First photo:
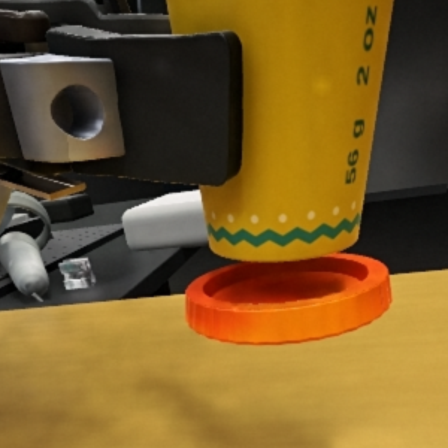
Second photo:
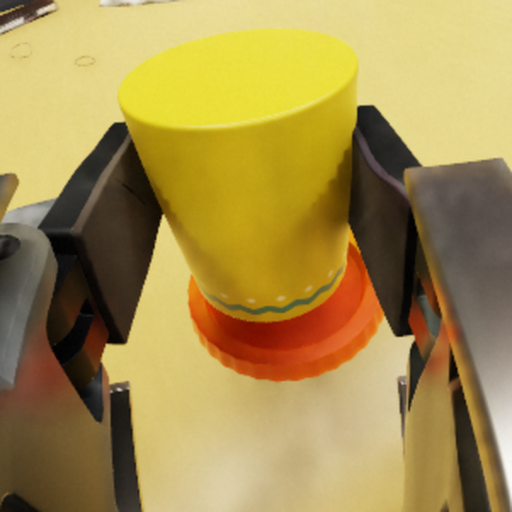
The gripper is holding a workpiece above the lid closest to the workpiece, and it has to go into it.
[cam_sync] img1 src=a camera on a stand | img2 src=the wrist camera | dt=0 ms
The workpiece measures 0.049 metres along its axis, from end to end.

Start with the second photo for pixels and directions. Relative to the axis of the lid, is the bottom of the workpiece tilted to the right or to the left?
Left

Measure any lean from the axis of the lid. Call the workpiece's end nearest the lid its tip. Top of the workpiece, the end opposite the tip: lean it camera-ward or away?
Camera-ward

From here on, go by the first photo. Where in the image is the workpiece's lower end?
(282, 241)

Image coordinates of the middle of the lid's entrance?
(283, 276)

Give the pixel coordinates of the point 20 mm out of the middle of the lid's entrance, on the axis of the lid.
(277, 185)

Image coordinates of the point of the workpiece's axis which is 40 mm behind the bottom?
(279, 20)

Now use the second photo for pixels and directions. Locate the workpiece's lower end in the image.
(270, 263)

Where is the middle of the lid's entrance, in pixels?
(283, 278)

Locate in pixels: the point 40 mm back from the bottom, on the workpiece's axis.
(243, 111)

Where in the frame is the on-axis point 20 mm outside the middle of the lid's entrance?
(271, 224)

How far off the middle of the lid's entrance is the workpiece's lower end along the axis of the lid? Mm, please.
7.8 mm

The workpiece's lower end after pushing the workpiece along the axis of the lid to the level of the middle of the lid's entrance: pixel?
(275, 282)

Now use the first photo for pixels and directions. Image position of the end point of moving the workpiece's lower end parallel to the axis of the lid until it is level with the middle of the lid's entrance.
(284, 274)

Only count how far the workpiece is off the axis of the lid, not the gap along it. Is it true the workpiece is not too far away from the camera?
No

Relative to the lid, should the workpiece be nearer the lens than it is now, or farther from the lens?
Nearer
